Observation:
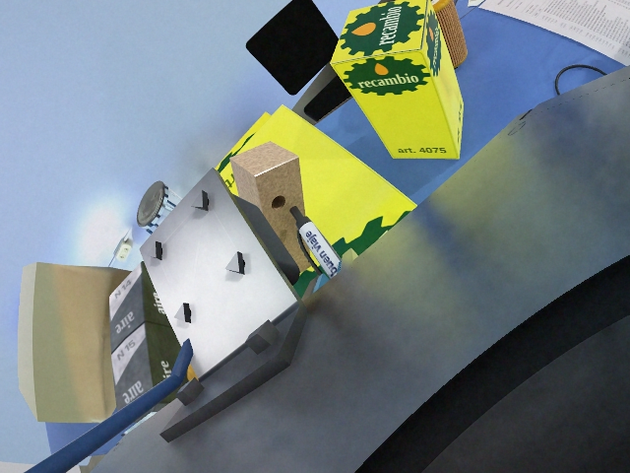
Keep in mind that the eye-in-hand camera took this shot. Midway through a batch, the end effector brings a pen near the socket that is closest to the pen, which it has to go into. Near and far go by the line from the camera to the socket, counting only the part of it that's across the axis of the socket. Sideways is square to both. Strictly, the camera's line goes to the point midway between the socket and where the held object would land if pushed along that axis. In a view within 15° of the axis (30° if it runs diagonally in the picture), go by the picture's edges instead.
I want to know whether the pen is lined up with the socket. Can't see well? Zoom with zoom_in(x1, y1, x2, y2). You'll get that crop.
zoom_in(250, 150, 350, 250)
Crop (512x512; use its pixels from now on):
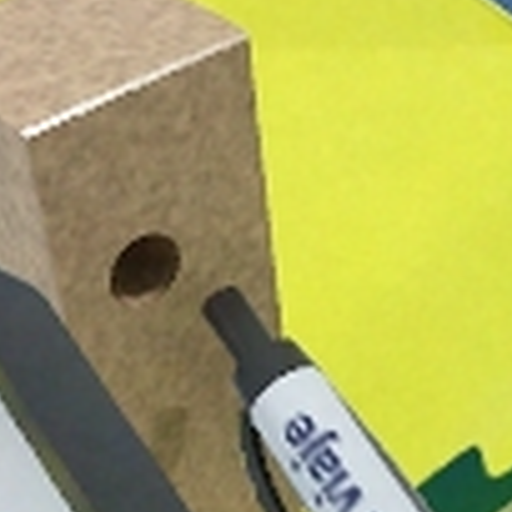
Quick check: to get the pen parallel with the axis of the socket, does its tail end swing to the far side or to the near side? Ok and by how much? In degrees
9° to the near side
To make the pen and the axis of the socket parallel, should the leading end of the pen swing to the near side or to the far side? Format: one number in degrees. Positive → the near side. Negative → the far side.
-9
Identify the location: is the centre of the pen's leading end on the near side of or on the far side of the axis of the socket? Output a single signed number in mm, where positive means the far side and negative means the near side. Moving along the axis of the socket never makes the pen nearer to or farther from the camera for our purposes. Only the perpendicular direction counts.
7.2
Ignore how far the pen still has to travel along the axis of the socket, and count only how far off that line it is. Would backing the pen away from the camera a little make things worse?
Yes
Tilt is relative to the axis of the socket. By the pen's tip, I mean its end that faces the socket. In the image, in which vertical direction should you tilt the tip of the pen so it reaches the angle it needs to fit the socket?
Down
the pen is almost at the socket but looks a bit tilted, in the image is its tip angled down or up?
its tip is angled up.
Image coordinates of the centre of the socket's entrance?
(145, 271)
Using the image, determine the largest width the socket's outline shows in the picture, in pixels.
83
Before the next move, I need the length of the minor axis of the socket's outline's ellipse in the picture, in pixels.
60
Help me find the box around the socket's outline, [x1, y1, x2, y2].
[110, 232, 179, 309]
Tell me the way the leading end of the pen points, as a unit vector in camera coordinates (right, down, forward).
[-0.52, -0.73, 0.46]
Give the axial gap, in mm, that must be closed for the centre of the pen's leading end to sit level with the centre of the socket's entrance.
5.5 mm
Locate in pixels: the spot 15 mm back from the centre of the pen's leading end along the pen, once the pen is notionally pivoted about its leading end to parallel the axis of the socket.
(303, 363)
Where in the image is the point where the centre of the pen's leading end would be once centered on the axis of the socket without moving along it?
(173, 292)
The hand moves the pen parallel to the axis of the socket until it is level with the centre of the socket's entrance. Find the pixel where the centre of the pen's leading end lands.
(193, 282)
